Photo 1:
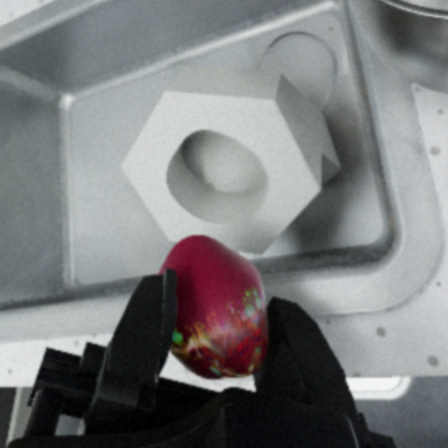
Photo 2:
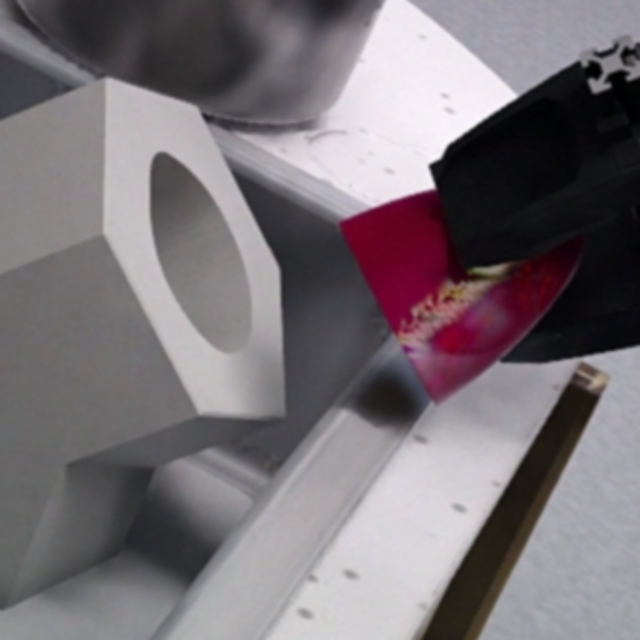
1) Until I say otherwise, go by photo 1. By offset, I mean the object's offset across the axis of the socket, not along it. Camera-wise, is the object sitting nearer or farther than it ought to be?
farther

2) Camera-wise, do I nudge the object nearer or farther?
nearer

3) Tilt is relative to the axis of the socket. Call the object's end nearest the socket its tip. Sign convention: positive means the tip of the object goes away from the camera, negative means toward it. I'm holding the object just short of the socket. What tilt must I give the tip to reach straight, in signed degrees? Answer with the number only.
-15

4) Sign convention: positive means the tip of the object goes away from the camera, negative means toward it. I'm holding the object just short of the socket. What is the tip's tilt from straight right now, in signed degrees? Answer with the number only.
15

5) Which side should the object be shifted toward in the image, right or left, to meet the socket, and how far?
Left, 9.7 mm

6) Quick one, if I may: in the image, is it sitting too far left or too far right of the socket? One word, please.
right

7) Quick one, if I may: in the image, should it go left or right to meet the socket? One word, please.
left

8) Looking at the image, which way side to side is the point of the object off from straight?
Left
